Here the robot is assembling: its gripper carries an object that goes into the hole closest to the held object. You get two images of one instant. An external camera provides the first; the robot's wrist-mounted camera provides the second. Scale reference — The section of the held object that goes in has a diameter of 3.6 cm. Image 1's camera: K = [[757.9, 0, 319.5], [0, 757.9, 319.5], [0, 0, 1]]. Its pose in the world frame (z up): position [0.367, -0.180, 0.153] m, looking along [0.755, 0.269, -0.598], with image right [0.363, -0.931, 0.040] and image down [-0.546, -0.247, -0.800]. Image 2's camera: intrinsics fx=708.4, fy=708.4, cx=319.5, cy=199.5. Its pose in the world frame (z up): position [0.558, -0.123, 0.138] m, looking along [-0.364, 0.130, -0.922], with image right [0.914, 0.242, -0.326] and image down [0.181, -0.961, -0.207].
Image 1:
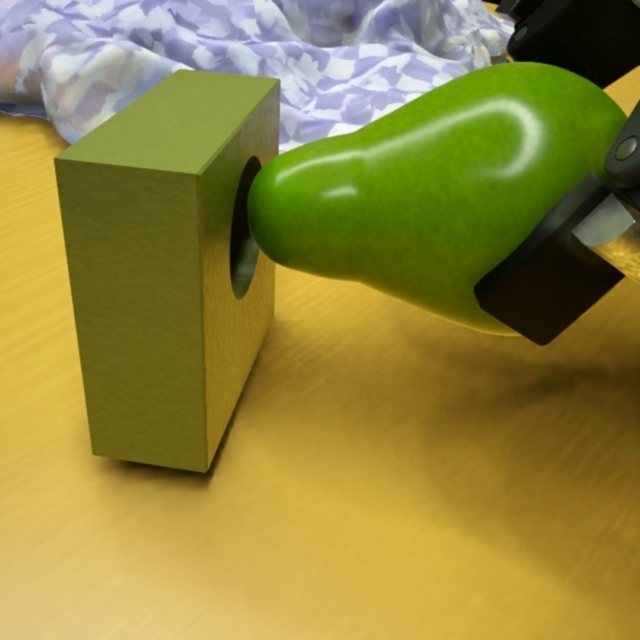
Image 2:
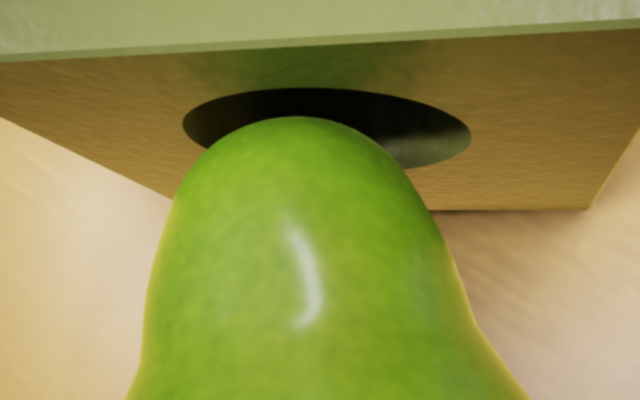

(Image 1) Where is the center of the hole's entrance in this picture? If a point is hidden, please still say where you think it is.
(248, 228)
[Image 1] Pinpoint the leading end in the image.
(248, 212)
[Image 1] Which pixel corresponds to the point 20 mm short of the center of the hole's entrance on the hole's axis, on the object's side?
(323, 237)
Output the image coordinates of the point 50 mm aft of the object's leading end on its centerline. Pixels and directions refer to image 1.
(443, 206)
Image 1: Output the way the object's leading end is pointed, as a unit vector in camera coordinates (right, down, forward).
[-1.00, 0.04, -0.03]
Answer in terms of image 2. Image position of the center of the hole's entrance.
(325, 139)
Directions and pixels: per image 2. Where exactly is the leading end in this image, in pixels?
(280, 132)
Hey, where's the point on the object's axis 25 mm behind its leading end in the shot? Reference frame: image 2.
(306, 332)
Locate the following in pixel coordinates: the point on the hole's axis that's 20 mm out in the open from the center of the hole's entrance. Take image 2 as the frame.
(318, 290)
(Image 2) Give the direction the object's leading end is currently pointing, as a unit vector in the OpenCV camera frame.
[-0.14, -0.94, 0.31]
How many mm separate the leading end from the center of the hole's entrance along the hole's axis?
1 mm
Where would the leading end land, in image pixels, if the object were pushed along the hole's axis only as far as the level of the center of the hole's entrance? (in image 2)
(281, 125)
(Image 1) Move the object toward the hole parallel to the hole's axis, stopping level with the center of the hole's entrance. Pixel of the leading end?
(244, 212)
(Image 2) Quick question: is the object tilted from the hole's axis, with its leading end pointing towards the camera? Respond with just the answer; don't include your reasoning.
no
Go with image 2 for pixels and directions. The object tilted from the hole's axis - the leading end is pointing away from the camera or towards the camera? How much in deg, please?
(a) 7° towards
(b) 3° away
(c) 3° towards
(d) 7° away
d
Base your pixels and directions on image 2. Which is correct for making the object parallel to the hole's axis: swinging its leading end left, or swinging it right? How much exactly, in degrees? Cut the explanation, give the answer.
right, 10°
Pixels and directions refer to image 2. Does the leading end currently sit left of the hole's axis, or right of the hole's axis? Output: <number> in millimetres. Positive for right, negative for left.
-6
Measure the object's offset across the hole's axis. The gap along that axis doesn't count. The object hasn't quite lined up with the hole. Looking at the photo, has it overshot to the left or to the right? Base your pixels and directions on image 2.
It has overshot to the left.
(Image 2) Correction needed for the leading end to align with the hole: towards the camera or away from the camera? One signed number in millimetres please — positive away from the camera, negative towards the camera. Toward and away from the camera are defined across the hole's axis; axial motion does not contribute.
5
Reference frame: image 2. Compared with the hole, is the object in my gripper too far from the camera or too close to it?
It's too close to the camera.
